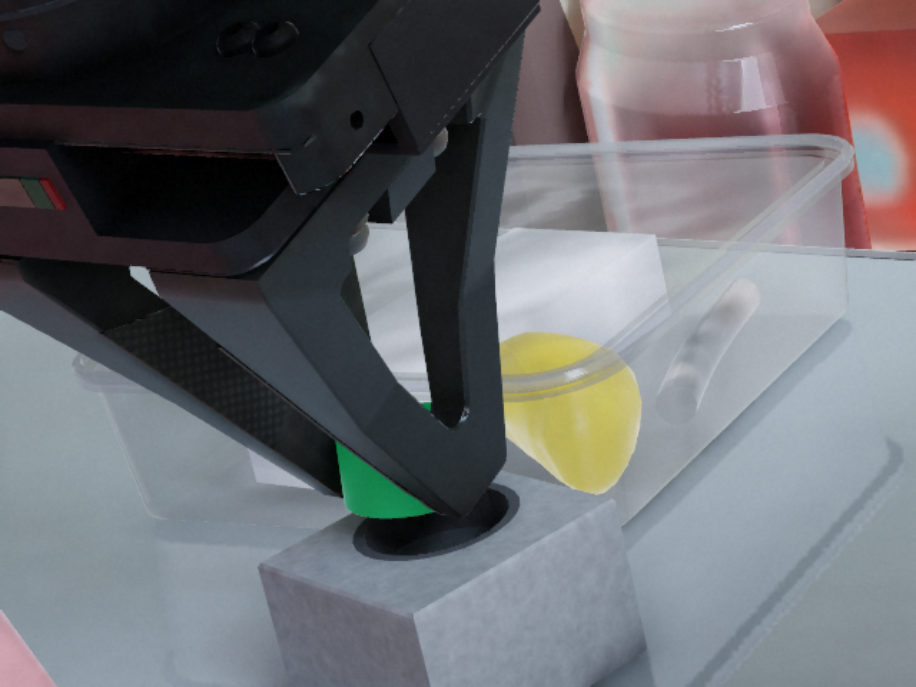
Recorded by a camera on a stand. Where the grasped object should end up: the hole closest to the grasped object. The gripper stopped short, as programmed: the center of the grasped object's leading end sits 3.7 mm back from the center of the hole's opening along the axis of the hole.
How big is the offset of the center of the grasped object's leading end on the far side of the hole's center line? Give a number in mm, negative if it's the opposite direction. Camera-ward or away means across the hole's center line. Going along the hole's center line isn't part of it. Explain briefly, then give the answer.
Lower end at (411, 495), hole at (436, 520)
Gap along the axis ≈ 3.7 mm
Pushed straight in, it lands at (416, 515)
Its miss has a component of 9.0 px away from the camera
Scale that way ≈ 2.51 px/mm
Offset = 9.0 / 2.51 = 3.6 mm
=> +3.6

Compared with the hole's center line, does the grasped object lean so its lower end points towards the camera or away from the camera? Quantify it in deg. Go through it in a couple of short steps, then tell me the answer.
Lower end at (411, 495)
10 mm back along its center line: (403, 435)
If it were straight, that would be at (397, 437)
The difference has a component of 1.6 px away from the camera
At about 2.33 px/mm, that's 1.6 / 2.33 = 0.7 mm
Its upper end leans asin(0.7 / 10) = 4° that way, so its lower end points towards the camera
=> towards, 4°

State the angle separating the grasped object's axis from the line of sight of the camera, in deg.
71°

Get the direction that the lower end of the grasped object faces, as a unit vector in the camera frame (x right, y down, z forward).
[0.12, 0.96, 0.27]
